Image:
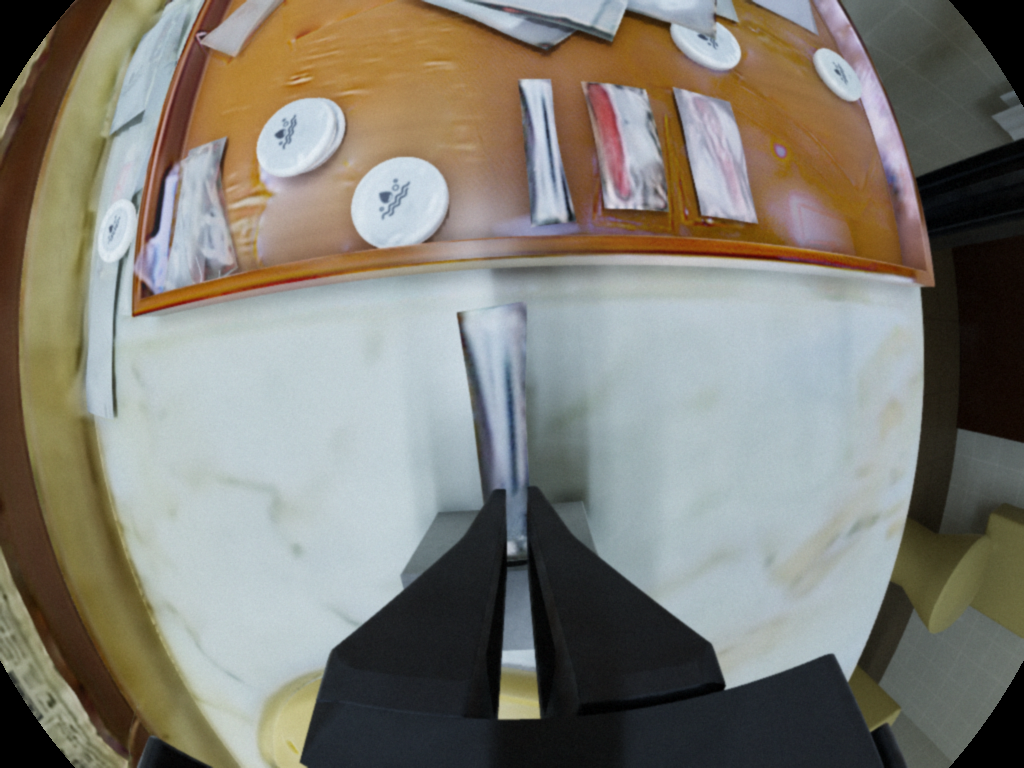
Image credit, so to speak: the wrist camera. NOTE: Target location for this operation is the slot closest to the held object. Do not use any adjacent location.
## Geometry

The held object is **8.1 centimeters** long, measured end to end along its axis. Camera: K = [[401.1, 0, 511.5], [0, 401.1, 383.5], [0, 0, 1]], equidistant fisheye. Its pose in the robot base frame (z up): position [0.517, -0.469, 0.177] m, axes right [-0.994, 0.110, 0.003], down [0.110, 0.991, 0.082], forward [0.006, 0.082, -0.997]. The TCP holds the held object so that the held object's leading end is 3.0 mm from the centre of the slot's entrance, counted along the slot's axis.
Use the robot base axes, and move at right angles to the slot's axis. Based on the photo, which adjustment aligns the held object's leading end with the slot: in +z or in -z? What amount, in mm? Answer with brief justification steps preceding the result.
Move right ≈ 0.4 mm, along [-1.00, 0.00, -0.06]
Move away from the camera ≈ 4.7 mm, along [0.06, 0.00, -1.00]
z: 0.4 × -0.06 + 4.7 × -1.0 = -4.7 mm
Answer: -z, 4.7 mm

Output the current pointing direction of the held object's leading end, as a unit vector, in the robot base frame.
[0.04, 0.97, -0.26]

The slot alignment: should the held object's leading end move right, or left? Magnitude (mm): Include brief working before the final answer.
Leading end at [512, 561], slot at [514, 562]
Gap along the axis ≈ 3.0 mm
Pushed straight in, it lands at [513, 569]
Its miss has a component of 1.1 px left
Scale that way ≈ 3.03 px/mm
Offset = 1.1 / 3.03 = 0.4 mm
Answer: Right, 0.4 mm

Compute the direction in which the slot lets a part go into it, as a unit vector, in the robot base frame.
[0.00, 1.00, 0.00]

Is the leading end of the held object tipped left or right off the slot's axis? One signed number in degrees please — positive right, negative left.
-2

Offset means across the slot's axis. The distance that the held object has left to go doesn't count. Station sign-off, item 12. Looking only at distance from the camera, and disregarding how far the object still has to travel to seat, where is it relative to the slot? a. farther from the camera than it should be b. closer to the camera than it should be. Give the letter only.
b

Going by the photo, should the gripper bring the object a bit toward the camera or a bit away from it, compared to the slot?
A bit away from the camera, 4.7 mm.

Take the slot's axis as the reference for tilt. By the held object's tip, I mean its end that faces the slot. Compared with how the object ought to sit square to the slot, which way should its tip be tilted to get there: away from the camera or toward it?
Toward it
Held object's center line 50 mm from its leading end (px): [500, 423]
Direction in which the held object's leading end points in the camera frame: [0.06, 0.94, 0.33]
